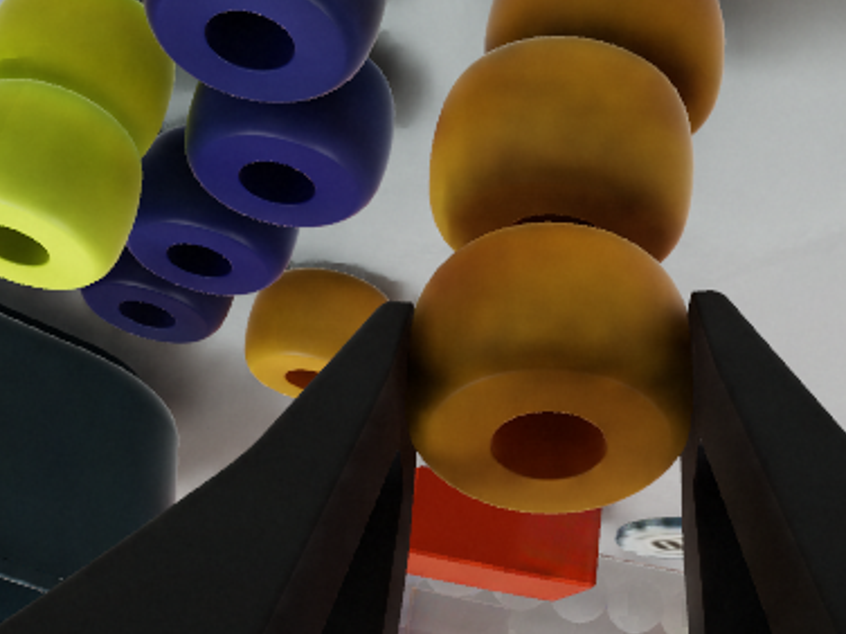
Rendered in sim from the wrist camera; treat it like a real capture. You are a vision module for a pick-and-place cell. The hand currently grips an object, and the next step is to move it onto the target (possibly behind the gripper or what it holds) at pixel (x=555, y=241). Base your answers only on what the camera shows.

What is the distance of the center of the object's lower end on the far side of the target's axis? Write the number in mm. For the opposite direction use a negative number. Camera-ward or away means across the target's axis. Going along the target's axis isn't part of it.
2
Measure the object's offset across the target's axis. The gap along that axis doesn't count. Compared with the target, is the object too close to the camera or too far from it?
Too far
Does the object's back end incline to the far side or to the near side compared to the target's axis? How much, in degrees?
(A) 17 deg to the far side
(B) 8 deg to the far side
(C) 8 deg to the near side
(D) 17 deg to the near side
D
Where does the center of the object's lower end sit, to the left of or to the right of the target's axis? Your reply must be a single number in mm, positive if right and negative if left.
0
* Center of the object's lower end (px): (551, 304)
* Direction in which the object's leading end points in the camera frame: [0.06, -0.55, 0.84]
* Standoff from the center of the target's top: 6 mm
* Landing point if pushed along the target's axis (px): (556, 252)
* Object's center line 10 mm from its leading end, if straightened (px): (542, 392)
